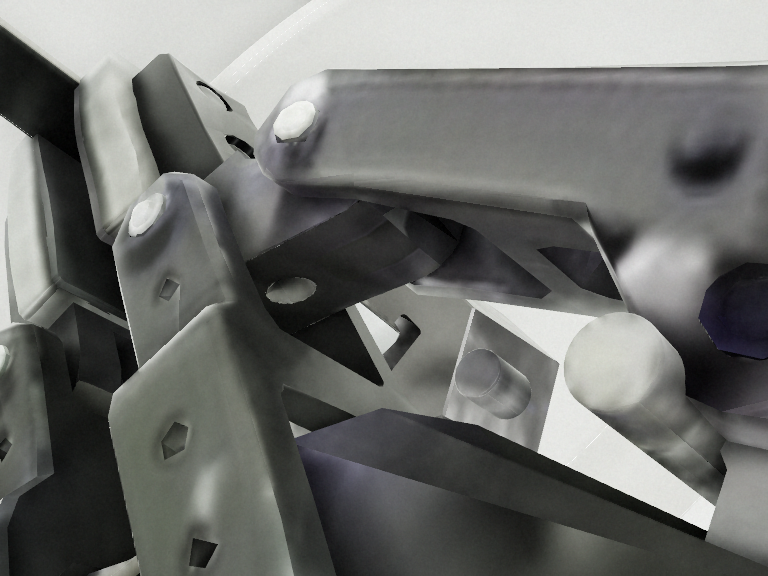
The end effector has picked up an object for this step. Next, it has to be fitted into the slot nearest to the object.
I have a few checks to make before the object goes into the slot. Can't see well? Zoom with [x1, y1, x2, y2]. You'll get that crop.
[330, 270, 480, 420]
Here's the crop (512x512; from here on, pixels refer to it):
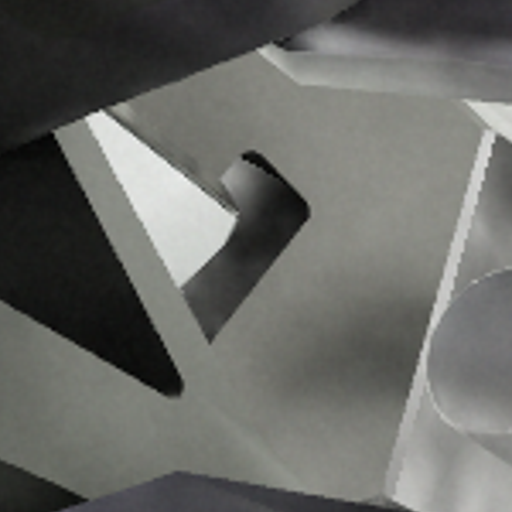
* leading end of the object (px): [172, 269]
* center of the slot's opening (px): [198, 281]
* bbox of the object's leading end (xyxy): [93, 189, 252, 349]
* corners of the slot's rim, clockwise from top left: [249, 141], [315, 210], [145, 425], [87, 350]
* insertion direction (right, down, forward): [0.65, 0.39, 0.66]
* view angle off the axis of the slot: 46.5 degrees
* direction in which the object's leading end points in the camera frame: [0.61, 0.50, 0.61]
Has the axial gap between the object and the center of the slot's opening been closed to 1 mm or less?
no
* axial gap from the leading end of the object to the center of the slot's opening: 0.0066 m
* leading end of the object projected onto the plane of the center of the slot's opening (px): [245, 308]
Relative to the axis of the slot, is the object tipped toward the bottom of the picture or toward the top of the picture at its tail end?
up
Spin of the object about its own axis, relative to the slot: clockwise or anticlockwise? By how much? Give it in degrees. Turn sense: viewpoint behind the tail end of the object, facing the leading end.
clockwise, 8.7 degrees
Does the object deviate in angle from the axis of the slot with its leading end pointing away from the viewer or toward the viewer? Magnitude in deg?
toward, 2.6 degrees
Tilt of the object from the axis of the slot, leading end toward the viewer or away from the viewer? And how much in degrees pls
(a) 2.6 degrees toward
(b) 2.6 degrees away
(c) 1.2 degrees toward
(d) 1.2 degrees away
a
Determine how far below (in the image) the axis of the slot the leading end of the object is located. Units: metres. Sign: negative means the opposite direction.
0.0001
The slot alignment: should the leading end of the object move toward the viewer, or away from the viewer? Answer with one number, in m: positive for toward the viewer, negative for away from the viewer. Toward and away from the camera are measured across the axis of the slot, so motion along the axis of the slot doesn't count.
-0.0046
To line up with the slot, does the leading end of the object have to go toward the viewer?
no
